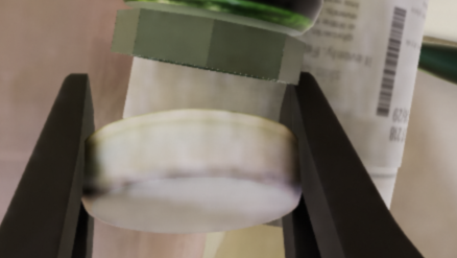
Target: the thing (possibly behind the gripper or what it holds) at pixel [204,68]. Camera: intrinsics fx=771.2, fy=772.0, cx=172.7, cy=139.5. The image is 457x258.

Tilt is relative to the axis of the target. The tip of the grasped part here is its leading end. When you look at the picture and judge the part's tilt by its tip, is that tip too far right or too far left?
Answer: The tip is too far left.
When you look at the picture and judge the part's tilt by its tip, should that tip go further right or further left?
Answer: The tip should go further right.
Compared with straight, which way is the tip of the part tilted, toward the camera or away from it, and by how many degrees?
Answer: Away from the camera, 26°
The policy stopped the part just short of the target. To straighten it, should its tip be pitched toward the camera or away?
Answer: Its tip should be pitched toward the camera.
